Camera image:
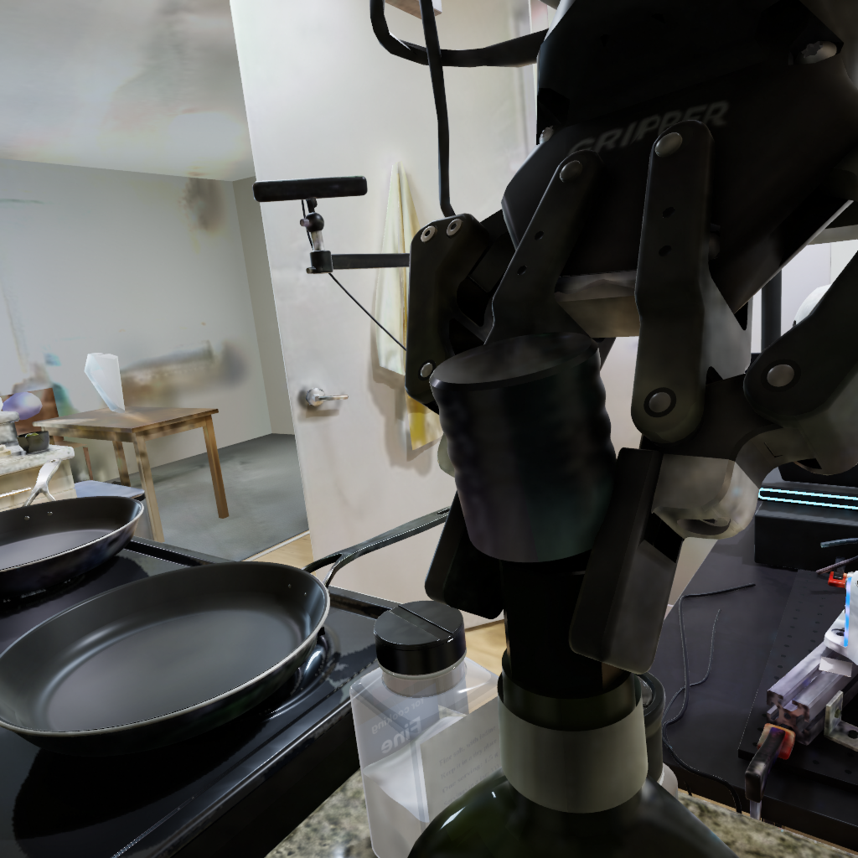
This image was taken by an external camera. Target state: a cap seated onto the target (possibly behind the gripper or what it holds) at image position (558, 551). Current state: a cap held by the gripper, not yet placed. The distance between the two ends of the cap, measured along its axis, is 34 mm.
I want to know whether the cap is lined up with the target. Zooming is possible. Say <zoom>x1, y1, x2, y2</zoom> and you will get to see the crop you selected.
<zoom>360, 280, 760, 680</zoom>
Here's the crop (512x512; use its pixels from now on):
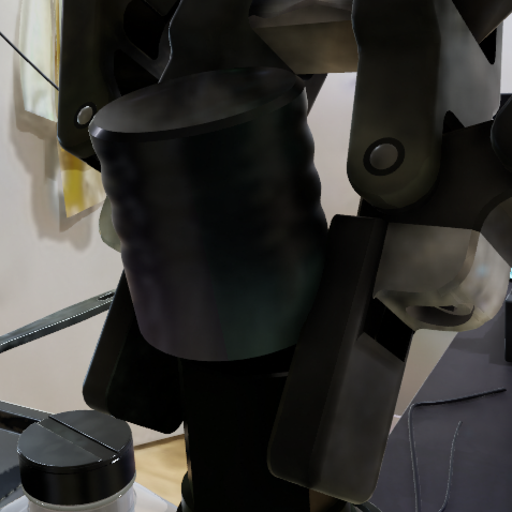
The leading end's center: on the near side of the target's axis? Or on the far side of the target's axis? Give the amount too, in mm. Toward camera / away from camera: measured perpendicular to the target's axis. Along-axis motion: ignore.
4 mm to the near side
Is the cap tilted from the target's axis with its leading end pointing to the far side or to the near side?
far side
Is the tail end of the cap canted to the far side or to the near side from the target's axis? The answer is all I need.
near side
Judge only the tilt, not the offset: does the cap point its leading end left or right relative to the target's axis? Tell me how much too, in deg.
6° right
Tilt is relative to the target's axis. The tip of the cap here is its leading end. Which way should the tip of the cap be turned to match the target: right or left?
Left
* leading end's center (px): (235, 305)
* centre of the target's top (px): (253, 346)
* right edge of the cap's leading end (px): (338, 290)
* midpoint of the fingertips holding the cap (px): (216, 450)
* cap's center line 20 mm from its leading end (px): (211, 187)
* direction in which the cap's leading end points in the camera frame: [0.24, 0.92, 0.32]
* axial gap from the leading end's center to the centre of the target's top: 9 mm
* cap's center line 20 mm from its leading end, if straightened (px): (226, 179)
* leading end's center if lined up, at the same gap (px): (249, 295)
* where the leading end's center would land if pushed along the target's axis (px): (239, 357)
